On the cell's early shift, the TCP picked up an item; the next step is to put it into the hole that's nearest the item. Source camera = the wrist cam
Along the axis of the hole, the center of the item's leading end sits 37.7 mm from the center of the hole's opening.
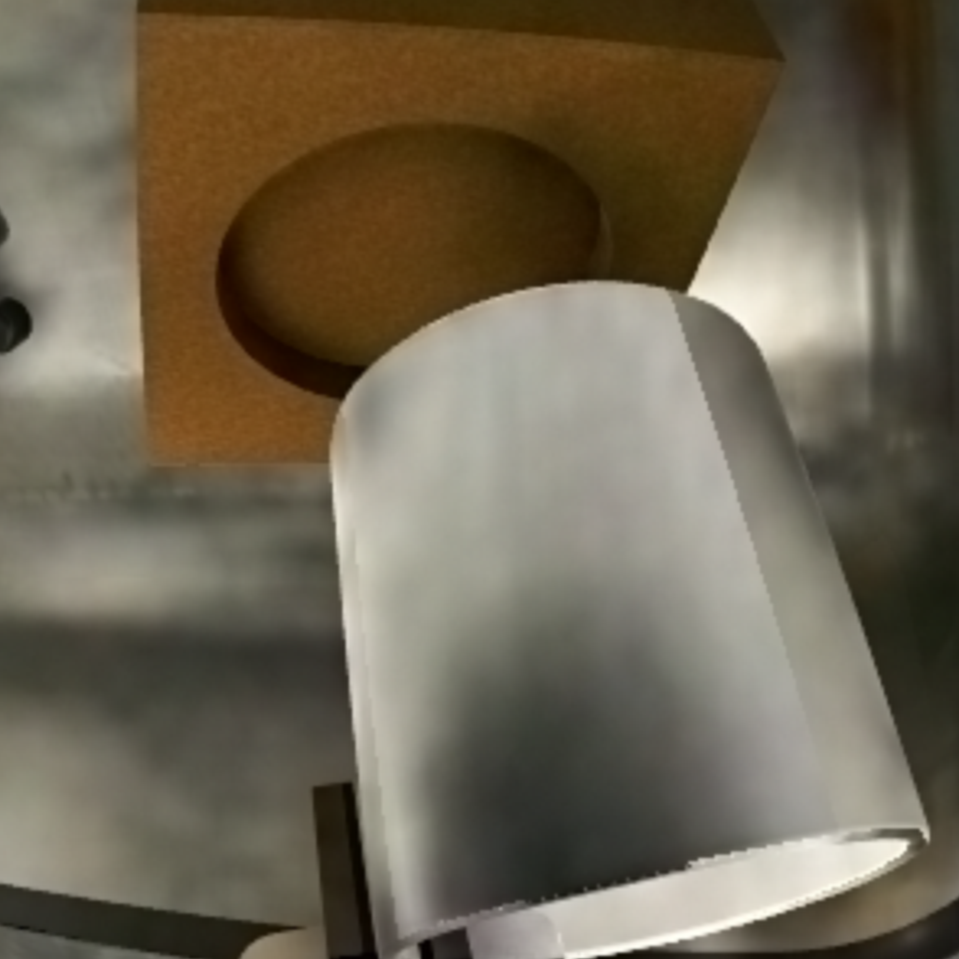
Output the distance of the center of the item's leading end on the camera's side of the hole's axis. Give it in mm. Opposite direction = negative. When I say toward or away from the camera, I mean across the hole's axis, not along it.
0.6
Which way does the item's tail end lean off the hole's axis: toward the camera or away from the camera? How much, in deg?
Away, 5.0 deg
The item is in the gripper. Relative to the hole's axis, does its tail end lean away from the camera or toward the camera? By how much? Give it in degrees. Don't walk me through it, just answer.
Away, 5.0 deg
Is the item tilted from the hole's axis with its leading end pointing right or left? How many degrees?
Left, 0.3 deg
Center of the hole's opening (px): [415, 279]
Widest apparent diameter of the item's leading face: 421 px
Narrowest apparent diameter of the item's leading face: 224 px
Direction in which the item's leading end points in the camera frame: [-0.17, -0.83, 0.52]
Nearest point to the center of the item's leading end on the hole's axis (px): [438, 433]
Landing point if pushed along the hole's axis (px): [514, 259]
